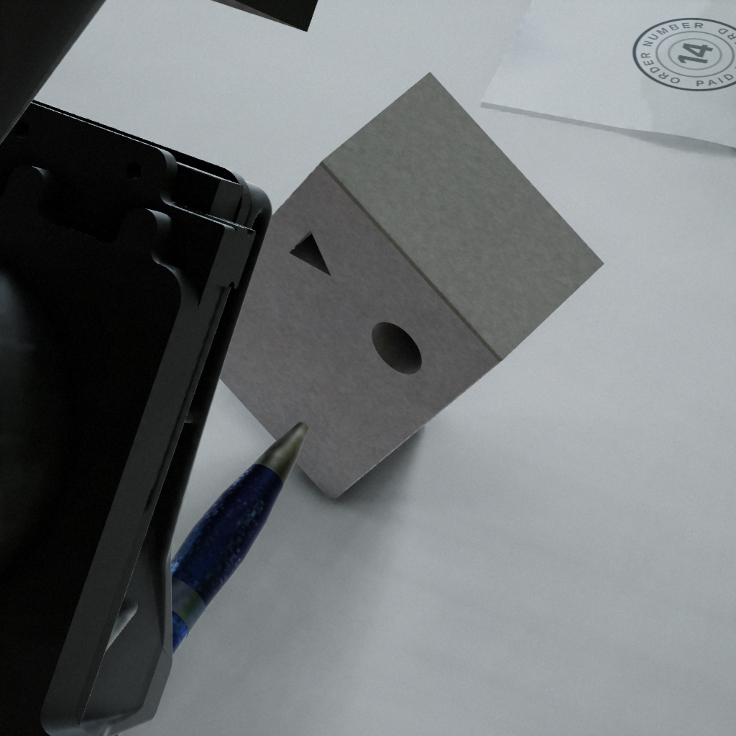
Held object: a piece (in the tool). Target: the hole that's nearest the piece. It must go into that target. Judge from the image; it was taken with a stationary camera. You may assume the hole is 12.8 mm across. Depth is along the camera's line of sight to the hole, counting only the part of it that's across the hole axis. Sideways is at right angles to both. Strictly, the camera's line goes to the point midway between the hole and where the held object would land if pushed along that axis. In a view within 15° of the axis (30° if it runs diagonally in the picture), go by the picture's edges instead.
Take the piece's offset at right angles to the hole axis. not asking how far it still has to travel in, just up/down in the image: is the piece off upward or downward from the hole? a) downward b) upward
b

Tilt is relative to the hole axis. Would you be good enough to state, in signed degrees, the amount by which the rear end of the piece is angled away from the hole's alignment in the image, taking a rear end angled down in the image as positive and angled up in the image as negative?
+10.2°

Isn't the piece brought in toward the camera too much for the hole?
Yes
